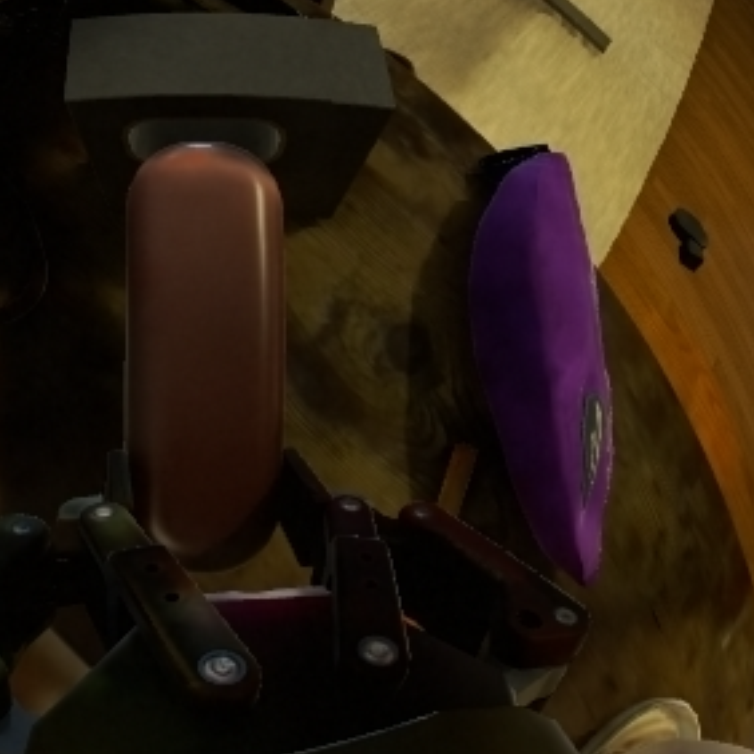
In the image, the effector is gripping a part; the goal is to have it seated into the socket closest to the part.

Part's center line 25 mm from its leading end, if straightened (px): (204, 215)
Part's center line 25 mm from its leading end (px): (204, 218)
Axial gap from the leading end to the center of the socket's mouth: 11 mm
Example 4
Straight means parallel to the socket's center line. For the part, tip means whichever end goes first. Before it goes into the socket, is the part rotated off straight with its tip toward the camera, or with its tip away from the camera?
It's rotated with its tip toward the camera.
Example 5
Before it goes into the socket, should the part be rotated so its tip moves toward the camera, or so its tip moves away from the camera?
It should be rotated so its tip moves away from the camera.
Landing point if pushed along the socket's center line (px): (202, 122)
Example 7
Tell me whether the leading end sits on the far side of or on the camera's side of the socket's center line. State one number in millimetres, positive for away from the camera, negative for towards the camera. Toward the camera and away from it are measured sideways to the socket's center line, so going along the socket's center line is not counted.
-14
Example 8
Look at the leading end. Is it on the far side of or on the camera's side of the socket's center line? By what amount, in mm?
14 mm to the camera's side
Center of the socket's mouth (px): (204, 142)
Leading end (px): (203, 149)
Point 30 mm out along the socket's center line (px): (205, 215)
